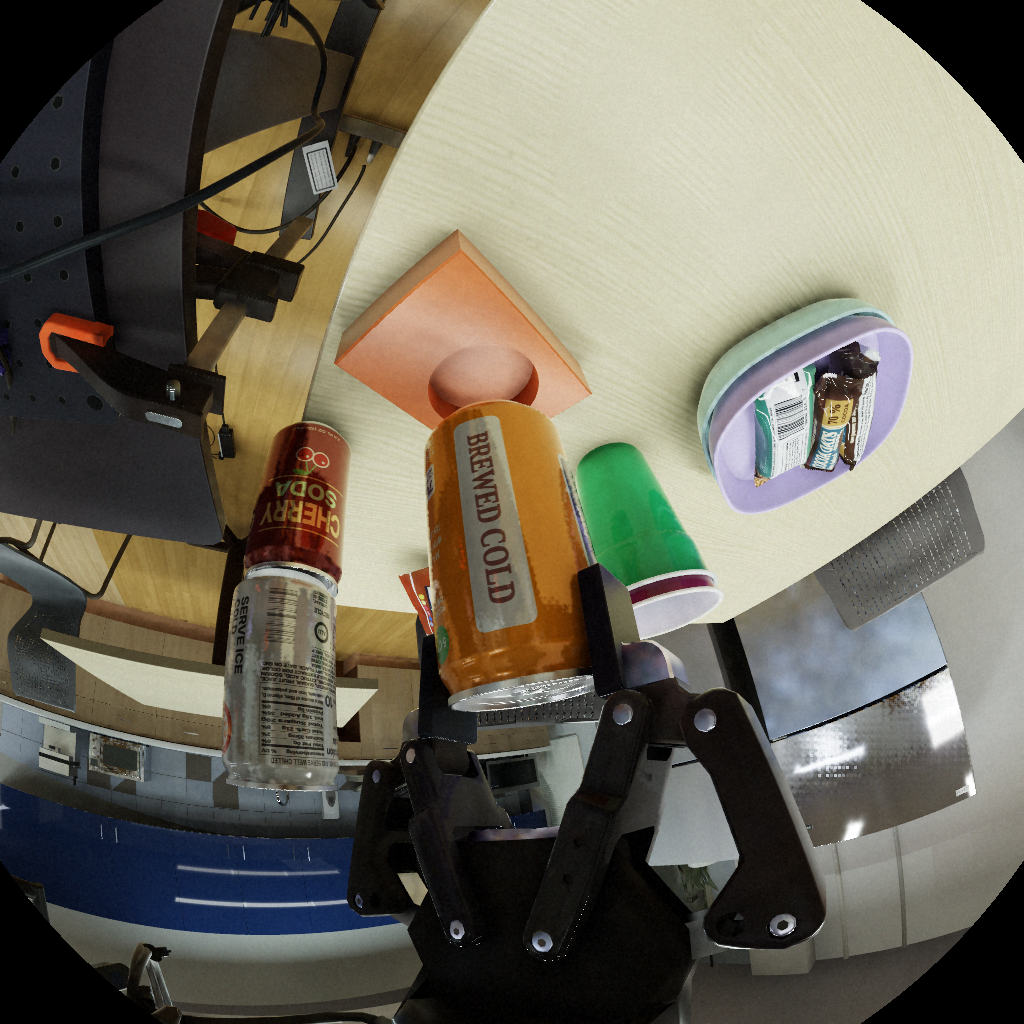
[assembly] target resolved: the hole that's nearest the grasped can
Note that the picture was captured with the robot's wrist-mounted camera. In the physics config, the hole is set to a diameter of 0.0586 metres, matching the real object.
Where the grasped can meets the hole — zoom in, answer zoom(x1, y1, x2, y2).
zoom(110, 150, 670, 710)
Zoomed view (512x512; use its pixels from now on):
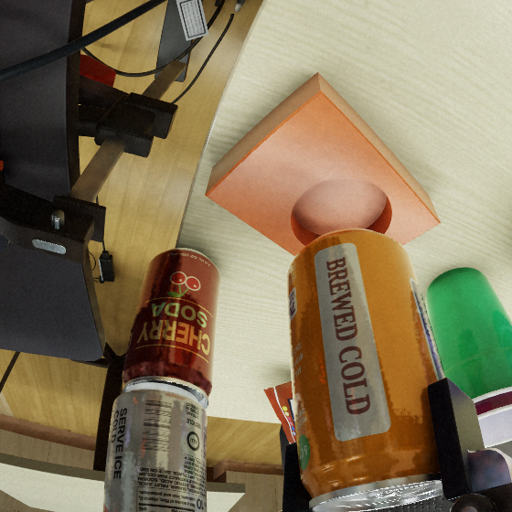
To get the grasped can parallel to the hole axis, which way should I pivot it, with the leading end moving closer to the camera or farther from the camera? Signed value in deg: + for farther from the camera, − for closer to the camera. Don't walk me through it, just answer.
1
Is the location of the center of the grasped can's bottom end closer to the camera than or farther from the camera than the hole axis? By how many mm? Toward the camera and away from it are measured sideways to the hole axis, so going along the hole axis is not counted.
closer, 13.6 mm
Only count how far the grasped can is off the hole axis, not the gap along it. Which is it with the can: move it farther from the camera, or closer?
Move it farther from the camera, 13.6 mm.
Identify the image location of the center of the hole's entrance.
[341, 219]
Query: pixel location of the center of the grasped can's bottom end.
[347, 263]
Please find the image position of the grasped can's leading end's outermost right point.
[397, 255]
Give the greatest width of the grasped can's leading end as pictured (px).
101 px
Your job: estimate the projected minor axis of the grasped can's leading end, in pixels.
68 px
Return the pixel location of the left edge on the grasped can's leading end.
[297, 272]
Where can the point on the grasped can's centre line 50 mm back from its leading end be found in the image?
[364, 358]
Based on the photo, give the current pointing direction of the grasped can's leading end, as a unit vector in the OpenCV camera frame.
[-0.16, -0.84, 0.53]
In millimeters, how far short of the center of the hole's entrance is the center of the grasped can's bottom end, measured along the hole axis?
48.8 mm
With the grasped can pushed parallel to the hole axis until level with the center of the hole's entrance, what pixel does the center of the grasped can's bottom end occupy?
[337, 201]
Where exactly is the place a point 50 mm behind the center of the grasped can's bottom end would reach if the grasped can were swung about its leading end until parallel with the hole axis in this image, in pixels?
[362, 356]
